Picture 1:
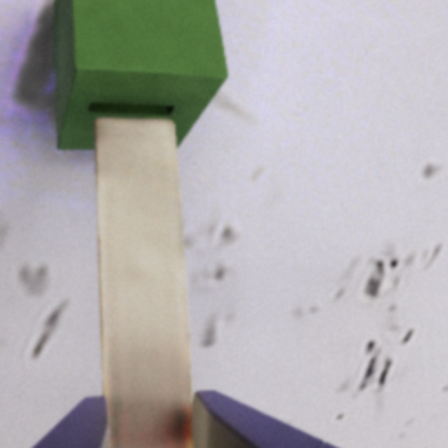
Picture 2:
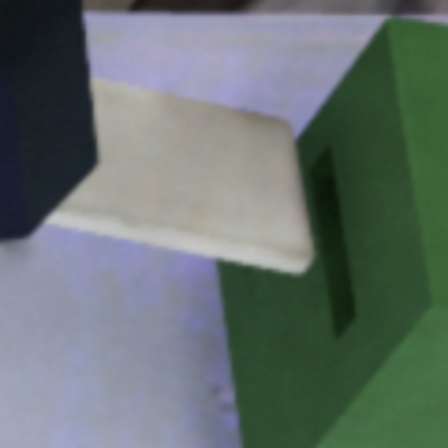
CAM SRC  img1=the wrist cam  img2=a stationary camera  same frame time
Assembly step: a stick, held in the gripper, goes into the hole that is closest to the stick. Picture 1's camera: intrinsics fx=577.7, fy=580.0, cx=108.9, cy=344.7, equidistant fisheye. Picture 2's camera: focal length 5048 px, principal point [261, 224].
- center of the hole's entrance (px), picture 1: [131, 108]
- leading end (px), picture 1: [134, 120]
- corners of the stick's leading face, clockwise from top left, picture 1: [94, 116], [174, 118], [172, 124], [93, 122]
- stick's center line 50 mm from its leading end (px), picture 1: [146, 343]
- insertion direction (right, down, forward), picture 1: [-0.06, -0.99, 0.08]
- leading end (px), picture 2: [300, 197]
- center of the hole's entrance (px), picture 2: [332, 241]
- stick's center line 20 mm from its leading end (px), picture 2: [111, 157]
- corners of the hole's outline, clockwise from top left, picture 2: [330, 142], [356, 316], [335, 342], [309, 169]
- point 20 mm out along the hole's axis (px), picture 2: [143, 214]
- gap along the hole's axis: 5.7 mm
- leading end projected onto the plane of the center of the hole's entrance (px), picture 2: [353, 205]
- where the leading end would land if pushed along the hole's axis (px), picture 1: [132, 98]

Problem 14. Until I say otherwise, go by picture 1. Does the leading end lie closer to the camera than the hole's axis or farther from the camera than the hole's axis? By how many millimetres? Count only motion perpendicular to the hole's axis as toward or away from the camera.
closer, 5.2 mm

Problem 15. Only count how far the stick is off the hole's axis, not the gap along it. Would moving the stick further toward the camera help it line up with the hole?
No

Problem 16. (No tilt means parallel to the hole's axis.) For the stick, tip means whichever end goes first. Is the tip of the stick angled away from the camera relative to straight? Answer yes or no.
yes

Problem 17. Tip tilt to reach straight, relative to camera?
3° toward the camera.

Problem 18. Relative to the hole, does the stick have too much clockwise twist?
No.

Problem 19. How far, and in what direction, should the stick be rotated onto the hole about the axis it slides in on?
5 degrees clockwise

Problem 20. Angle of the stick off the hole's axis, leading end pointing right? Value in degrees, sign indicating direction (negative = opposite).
1

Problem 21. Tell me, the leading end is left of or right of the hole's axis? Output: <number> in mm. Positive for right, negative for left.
0.4
